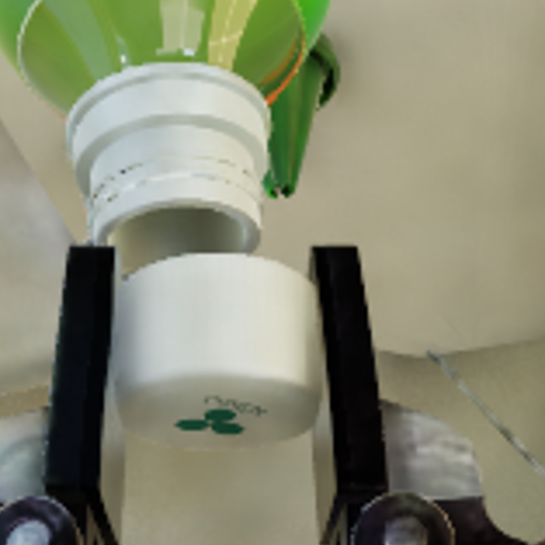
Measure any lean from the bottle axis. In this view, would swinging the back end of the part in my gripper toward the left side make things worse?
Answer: Yes
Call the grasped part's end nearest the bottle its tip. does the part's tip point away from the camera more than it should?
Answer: yes
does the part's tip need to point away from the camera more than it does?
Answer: no
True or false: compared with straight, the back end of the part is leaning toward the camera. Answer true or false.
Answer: true
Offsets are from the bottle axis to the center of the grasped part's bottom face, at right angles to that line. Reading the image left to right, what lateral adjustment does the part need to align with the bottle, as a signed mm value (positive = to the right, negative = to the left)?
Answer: -5 mm
